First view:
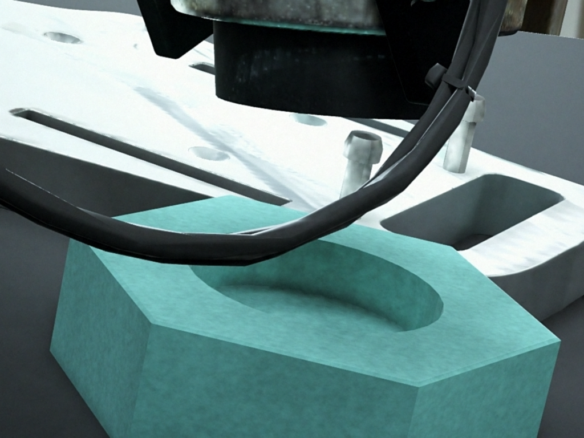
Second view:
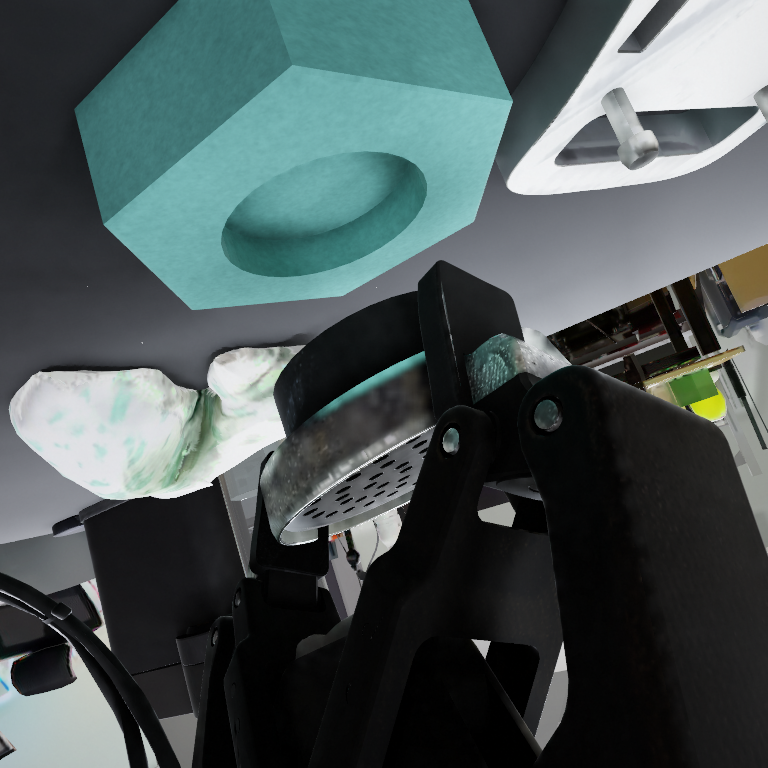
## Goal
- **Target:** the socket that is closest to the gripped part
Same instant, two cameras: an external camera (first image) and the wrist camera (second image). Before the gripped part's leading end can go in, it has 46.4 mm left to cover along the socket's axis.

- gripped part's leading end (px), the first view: (339, 104)
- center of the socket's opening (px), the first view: (315, 280)
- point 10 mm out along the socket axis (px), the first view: (323, 243)
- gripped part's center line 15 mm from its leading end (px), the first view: (343, 44)
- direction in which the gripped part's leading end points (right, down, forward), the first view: [-0.06, 0.99, 0.15]
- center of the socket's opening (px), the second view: (327, 224)
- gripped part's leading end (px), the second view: (371, 357)
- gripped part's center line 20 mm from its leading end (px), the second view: (403, 414)
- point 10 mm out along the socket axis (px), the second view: (336, 252)
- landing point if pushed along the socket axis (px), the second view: (324, 219)
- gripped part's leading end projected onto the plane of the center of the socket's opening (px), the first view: (302, 277)

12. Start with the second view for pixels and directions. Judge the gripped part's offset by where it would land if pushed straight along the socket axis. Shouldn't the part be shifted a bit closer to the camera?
No

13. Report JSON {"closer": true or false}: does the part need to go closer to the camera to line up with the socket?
{"closer": false}

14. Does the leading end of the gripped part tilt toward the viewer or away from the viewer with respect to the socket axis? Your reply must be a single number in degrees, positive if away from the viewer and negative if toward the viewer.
8

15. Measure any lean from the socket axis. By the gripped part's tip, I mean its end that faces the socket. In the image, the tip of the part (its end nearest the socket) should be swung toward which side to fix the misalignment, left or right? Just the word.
right

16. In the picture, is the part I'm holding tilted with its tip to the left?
Yes

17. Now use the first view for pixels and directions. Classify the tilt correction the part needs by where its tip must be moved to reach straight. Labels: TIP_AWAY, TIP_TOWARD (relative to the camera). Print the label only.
TIP_AWAY

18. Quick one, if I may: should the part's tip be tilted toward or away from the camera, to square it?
Away

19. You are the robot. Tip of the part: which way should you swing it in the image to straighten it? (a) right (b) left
b
